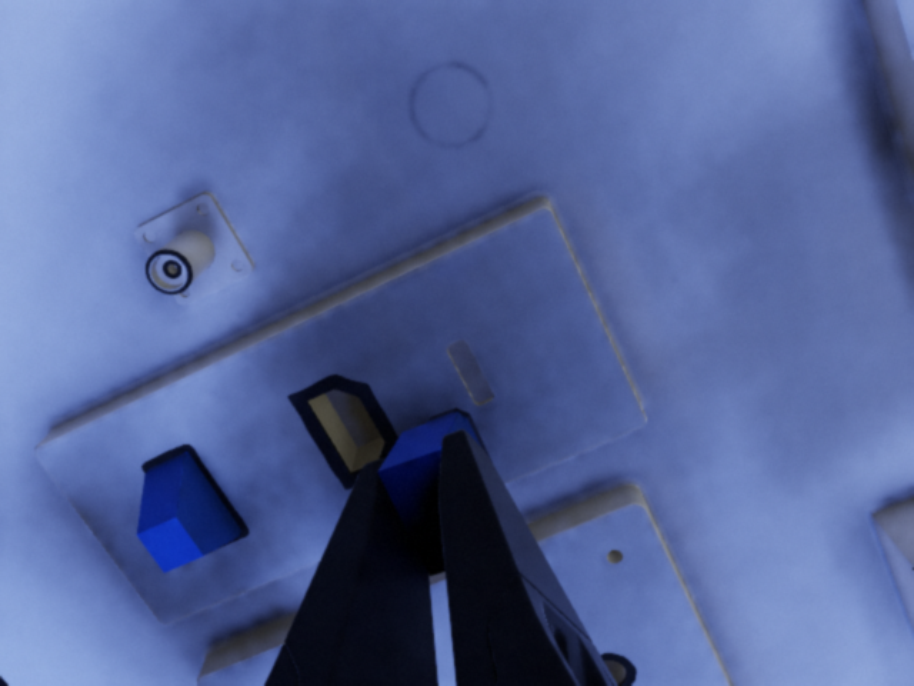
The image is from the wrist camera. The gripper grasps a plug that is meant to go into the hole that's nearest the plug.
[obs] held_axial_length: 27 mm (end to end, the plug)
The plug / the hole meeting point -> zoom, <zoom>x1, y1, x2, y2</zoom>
<zoom>220, 120, 750, 650</zoom>
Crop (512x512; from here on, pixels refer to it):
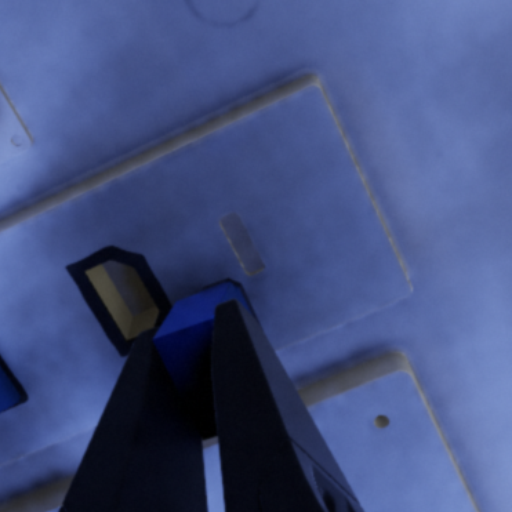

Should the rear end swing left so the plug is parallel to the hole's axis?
no

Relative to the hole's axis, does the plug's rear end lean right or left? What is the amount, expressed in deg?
left, 11.1°

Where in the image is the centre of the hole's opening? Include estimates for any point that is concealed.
(125, 300)

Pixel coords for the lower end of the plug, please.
(236, 316)

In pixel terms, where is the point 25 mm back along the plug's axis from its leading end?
(209, 376)

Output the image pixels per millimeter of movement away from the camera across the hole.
4.3

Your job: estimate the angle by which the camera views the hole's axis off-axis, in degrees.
28.2°

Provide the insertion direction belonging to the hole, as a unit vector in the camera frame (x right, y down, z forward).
[0.01, -0.36, 0.93]

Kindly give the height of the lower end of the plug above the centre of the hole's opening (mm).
4 mm

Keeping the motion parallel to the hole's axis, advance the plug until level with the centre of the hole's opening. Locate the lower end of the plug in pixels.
(236, 306)

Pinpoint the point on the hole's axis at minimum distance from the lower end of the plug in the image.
(122, 310)
